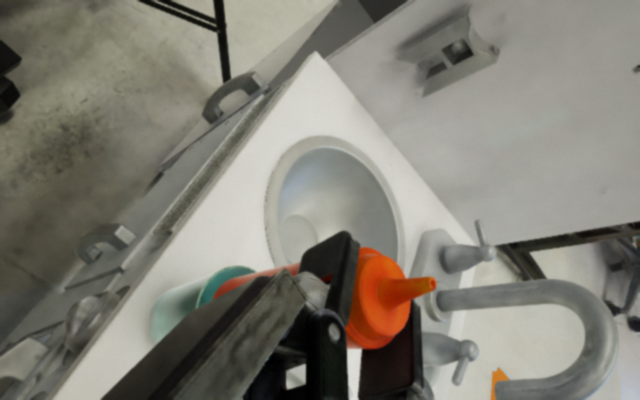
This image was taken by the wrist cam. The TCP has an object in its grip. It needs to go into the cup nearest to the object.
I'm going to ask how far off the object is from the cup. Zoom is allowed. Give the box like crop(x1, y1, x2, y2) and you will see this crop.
crop(170, 90, 480, 400)
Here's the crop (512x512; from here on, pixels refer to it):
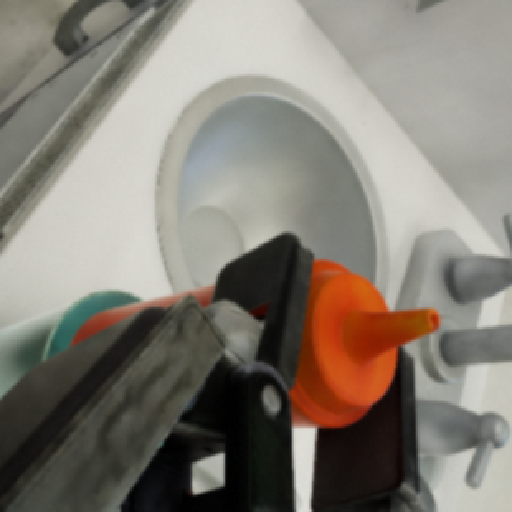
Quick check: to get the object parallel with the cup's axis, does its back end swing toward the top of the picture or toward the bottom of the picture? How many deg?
Down, 1 degree
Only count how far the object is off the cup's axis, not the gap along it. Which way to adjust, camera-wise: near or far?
Far.
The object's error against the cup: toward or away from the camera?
Toward
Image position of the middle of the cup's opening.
(115, 369)
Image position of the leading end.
(116, 367)
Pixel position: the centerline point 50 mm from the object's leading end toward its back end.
(227, 353)
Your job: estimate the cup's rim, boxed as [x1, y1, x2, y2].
[45, 293, 175, 448]
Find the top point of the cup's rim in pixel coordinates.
(111, 293)
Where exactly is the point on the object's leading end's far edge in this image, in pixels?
(163, 362)
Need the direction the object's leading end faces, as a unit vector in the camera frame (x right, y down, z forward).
[-0.67, 0.25, 0.70]
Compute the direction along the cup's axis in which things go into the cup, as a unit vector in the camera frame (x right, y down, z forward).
[-0.66, 0.24, 0.71]
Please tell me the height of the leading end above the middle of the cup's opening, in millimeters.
4.1 mm
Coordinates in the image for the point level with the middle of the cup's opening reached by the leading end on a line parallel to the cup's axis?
(109, 368)
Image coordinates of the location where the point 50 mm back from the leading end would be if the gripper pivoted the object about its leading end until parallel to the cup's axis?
(225, 356)
